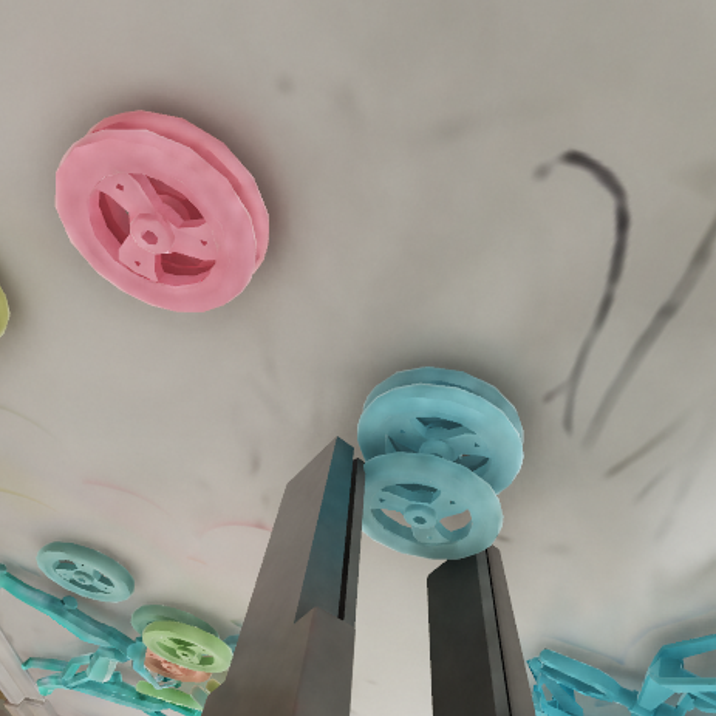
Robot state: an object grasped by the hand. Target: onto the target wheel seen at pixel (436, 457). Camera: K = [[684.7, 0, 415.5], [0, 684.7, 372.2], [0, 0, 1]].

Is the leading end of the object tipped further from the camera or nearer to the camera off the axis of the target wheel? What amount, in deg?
1° further

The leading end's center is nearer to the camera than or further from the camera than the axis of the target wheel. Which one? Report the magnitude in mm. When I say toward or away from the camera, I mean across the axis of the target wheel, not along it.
12.4 mm further

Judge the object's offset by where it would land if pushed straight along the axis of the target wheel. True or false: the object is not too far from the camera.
False
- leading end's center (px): (424, 498)
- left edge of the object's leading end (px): (349, 480)
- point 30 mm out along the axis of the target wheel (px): (399, 613)
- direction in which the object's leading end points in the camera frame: [0.20, -0.69, 0.70]
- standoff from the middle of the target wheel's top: 0.7 mm
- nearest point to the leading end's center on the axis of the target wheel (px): (435, 460)
